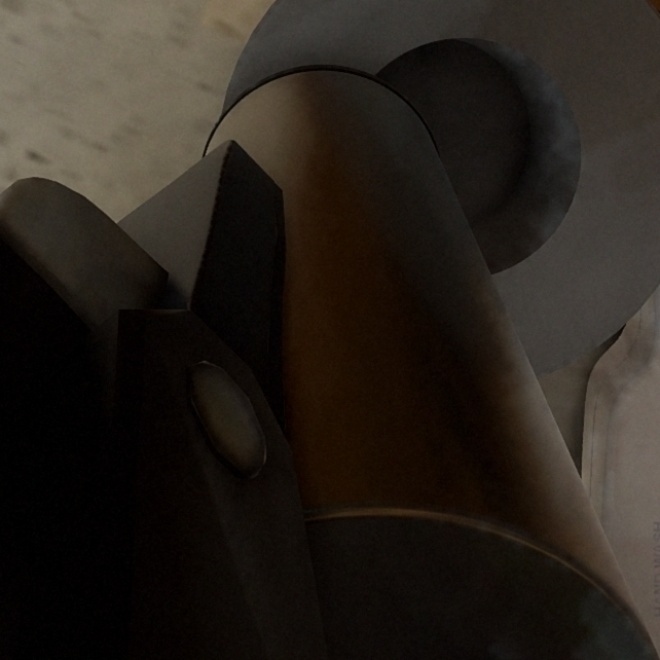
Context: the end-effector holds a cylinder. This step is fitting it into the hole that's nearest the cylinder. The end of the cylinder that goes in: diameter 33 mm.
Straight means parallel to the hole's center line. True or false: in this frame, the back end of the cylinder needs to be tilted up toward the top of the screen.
True
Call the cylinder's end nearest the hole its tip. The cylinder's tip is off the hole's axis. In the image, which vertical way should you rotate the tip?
Down
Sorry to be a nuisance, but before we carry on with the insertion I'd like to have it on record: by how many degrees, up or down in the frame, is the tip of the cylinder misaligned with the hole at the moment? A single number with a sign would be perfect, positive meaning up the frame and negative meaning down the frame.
+12°
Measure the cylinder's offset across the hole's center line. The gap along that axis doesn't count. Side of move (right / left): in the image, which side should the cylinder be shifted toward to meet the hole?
Right
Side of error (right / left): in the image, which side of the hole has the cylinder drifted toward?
Left
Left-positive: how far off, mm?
21 mm
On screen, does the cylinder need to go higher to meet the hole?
Yes
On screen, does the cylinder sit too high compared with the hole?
No
